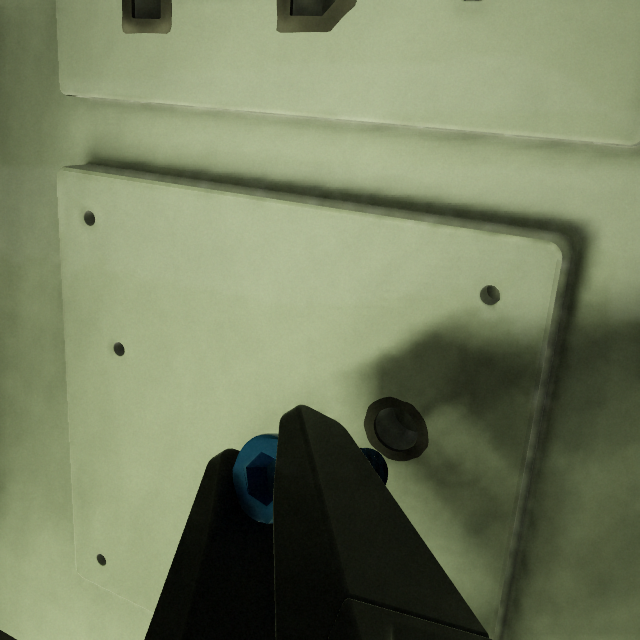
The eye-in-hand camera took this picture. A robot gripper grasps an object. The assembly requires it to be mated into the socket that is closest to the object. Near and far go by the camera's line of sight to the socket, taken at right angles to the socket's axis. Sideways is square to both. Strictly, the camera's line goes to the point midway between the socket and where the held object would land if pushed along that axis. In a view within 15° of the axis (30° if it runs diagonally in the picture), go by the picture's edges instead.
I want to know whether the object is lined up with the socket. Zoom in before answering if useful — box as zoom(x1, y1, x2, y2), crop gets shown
zoom(320, 380, 450, 510)
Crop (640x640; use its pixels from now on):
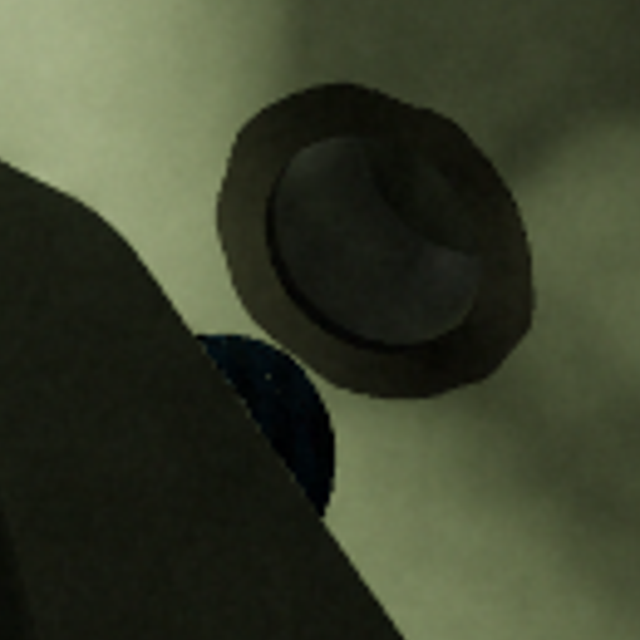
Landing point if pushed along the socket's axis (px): (338, 350)
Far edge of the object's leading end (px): (166, 516)
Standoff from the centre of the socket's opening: 0.0090 m
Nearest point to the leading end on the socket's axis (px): (275, 340)
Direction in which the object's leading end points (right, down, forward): [0.61, 0.14, 0.78]
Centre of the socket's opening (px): (370, 245)
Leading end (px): (242, 450)
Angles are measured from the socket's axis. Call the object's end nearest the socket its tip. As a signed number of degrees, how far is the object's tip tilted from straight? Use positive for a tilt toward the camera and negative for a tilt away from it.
-10°
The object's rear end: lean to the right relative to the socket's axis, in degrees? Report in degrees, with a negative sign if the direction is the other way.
-21
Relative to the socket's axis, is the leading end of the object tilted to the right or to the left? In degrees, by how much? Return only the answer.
Right, 21°
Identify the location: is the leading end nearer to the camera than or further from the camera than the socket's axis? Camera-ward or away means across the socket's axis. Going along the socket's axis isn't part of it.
Further
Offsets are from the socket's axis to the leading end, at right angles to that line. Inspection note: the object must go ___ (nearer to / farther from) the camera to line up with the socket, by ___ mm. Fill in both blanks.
Nearer to, 4.4 mm
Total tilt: 23°
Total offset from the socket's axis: 0.0048 m
